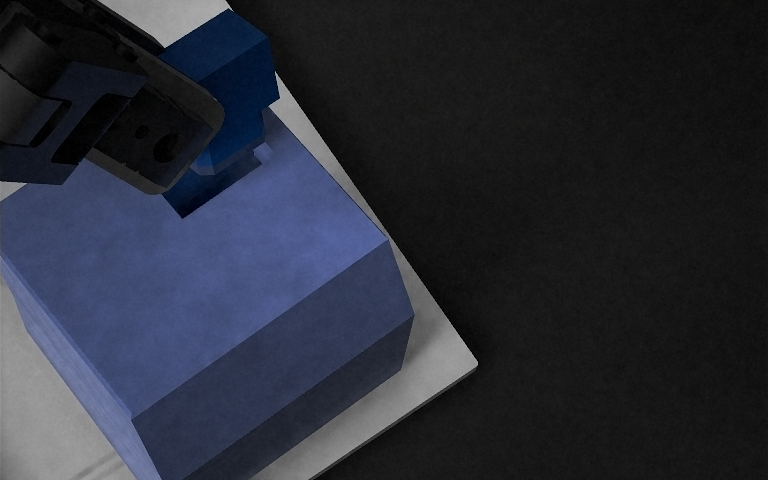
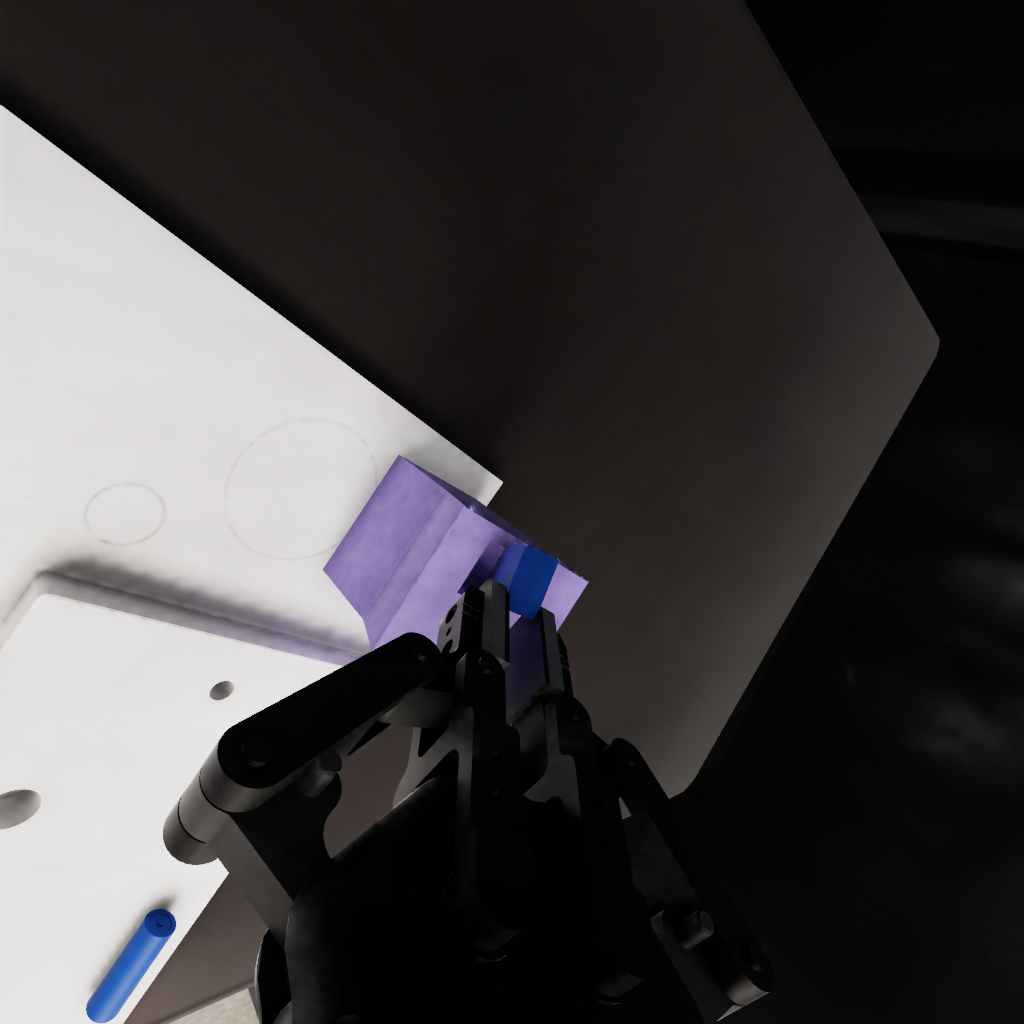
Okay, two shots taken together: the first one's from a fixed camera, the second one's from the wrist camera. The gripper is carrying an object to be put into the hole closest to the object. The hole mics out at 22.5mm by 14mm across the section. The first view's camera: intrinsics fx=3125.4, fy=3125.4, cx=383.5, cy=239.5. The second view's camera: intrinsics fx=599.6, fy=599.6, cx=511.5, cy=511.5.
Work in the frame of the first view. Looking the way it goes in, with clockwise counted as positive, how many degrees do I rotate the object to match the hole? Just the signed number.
+7
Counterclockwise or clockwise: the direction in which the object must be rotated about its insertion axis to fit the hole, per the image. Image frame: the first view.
clockwise
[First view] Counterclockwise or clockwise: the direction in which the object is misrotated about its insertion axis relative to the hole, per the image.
counterclockwise
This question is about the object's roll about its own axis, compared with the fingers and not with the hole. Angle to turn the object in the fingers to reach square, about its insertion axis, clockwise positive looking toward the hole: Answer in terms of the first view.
+7°
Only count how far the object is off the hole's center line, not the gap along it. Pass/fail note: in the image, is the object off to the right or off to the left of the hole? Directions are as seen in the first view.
Off to the right
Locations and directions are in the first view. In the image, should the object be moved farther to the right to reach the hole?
No
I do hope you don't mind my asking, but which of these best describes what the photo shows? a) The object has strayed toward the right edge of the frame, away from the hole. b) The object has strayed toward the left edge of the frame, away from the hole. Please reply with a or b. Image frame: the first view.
a
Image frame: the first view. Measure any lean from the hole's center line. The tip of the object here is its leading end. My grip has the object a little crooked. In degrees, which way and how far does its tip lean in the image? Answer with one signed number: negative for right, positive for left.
7°
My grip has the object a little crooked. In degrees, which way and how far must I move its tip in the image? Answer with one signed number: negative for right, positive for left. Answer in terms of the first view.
-7°
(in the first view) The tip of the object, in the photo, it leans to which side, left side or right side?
left
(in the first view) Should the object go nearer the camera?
No
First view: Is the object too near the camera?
Yes
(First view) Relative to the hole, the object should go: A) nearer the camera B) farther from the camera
B
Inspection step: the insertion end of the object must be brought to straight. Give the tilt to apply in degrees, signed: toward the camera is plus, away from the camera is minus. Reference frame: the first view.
-10°
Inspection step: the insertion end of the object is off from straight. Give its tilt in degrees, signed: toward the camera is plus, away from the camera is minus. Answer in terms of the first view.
10°
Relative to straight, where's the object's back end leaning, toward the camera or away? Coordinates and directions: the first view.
It's leaning away from the camera.
